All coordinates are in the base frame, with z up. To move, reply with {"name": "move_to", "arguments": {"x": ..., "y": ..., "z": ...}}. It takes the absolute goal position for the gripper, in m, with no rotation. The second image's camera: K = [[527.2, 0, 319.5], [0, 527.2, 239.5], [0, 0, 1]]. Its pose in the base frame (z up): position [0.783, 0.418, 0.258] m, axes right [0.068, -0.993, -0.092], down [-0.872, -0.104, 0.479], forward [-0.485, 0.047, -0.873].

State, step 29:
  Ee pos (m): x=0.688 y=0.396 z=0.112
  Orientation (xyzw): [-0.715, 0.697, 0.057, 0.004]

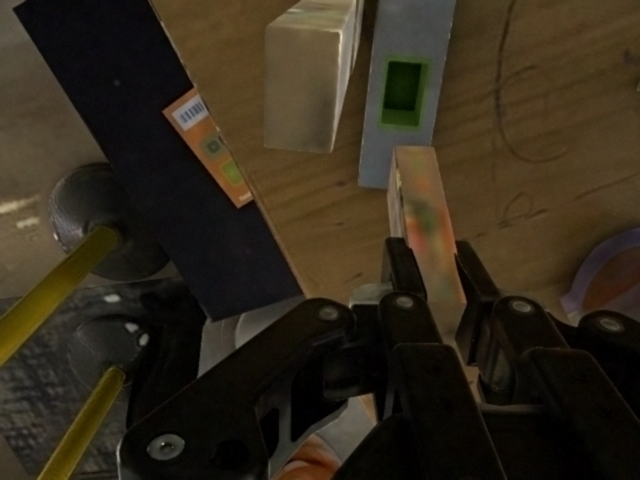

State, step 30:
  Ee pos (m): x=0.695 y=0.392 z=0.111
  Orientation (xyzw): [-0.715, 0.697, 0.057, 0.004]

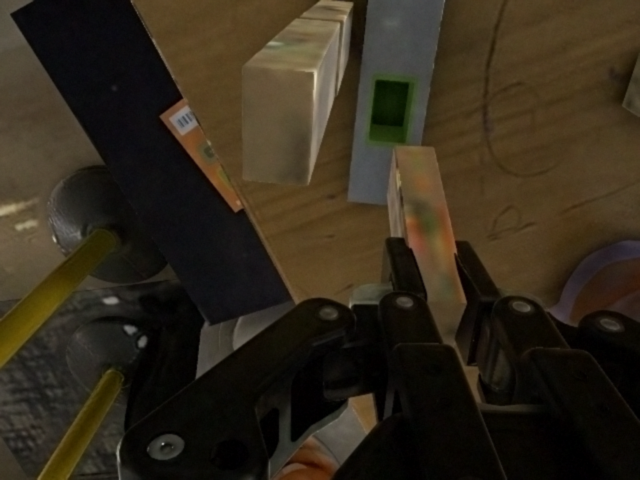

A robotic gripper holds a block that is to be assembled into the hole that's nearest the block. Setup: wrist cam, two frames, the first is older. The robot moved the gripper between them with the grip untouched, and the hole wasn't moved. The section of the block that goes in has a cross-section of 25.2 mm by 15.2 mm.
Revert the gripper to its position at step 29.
{"name": "move_to", "arguments": {"x": 0.688, "y": 0.396, "z": 0.112}}
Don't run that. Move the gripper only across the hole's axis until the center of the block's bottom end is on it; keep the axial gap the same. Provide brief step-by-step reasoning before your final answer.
Now at x=0.695 y=0.392 z=0.111
Move by x=0.014 y=0.008 z=0.000
x: 0.695 + 0.014 = 0.709
y: 0.392 + 0.008 = 0.400
z: 0.111 + 0.000 = 0.111
Answer: {"name": "move_to", "arguments": {"x": 0.709, "y": 0.400, "z": 0.111}}
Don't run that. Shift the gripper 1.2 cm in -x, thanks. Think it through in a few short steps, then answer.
Now at x=0.695 y=0.392 z=0.111
Move by x=-0.012 y=0.000 z=0.000
x: 0.695 - 0.012 = 0.683
y: 0.392 + 0.000 = 0.392
z: 0.111 + 0.000 = 0.111
Answer: {"name": "move_to", "arguments": {"x": 0.683, "y": 0.392, "z": 0.111}}
